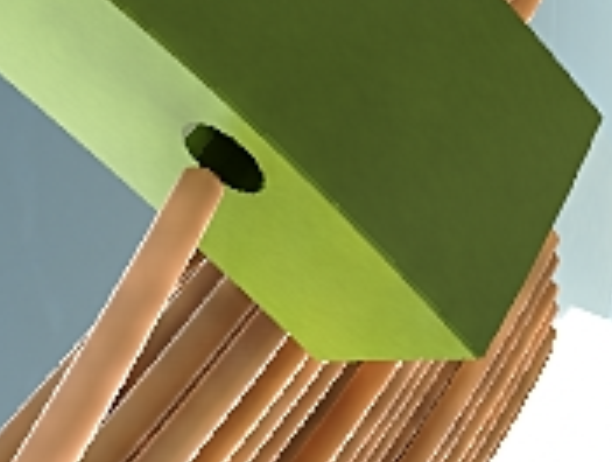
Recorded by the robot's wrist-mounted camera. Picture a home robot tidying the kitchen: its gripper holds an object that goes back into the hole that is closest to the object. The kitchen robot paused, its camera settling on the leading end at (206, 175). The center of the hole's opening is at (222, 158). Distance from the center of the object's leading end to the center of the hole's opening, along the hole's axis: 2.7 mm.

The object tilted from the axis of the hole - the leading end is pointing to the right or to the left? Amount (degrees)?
Left, 9 degrees
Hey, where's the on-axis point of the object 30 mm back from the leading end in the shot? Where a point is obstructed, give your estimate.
(73, 414)
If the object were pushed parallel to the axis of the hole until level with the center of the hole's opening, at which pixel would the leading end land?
(219, 157)
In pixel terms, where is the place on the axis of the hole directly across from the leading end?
(209, 176)
